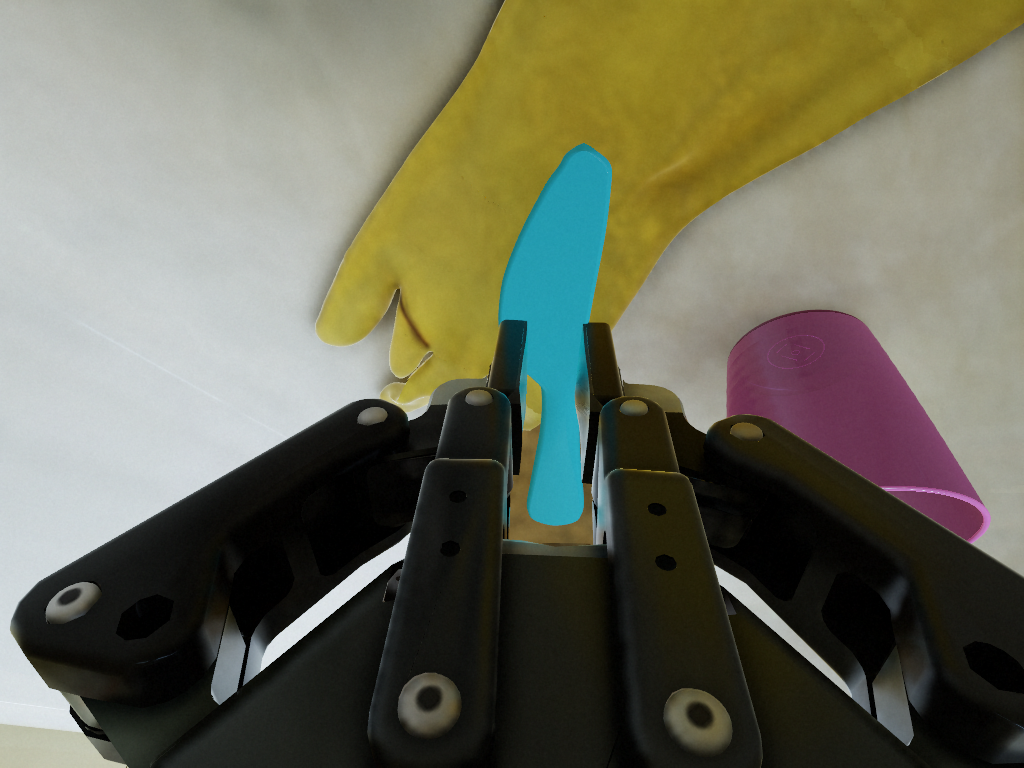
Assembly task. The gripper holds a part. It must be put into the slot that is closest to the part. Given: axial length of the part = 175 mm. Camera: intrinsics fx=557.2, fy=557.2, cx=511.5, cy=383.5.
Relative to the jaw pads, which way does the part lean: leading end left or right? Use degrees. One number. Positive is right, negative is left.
1

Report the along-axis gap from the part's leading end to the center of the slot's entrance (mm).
17.1 mm

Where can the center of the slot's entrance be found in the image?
[565, 550]

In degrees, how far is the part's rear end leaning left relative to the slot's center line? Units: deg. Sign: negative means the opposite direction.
-8

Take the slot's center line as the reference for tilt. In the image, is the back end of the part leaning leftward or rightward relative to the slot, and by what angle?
Rightward, 8°

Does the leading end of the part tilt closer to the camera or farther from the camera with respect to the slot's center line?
farther

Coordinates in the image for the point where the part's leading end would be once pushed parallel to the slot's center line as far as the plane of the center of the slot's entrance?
[558, 535]

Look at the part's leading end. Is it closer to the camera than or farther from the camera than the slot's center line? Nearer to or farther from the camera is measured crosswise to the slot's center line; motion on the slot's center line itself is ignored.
farther

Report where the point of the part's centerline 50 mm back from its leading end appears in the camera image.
[556, 467]

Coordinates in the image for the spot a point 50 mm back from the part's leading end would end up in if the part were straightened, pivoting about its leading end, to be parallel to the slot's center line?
[537, 466]

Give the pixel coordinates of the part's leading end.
[553, 520]

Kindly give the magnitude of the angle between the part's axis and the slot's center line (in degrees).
8 degrees
